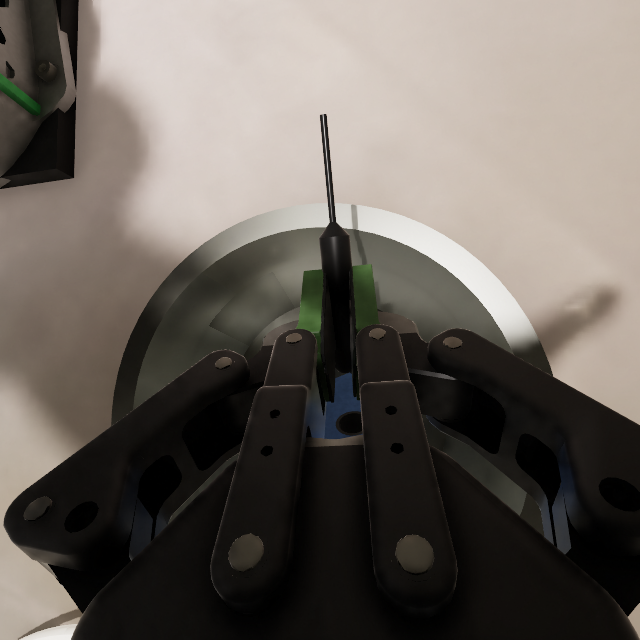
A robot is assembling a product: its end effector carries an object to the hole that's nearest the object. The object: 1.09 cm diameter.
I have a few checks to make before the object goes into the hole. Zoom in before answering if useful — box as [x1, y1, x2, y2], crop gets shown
[230, 270, 480, 520]
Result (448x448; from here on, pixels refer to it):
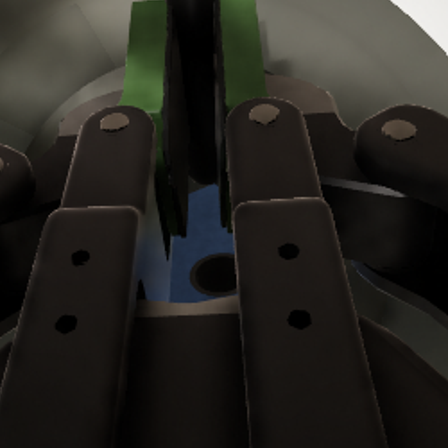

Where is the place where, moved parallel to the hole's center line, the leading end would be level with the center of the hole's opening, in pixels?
(220, 275)

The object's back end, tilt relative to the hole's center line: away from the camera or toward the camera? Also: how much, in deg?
Away, 14.7°

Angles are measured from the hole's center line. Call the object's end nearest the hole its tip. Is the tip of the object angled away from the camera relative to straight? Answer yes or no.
no

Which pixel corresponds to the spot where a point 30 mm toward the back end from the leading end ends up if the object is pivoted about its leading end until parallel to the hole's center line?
(191, 51)

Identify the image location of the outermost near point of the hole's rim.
(223, 292)

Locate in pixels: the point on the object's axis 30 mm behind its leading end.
(195, 40)

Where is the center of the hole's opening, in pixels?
(221, 274)

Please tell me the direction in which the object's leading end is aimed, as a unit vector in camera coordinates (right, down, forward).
[0.10, 0.97, 0.20]

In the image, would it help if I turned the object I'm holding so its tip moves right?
Yes

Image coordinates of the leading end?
(208, 180)

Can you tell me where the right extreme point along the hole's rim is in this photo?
(247, 271)

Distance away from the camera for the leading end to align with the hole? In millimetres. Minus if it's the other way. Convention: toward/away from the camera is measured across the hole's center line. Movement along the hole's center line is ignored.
0.5
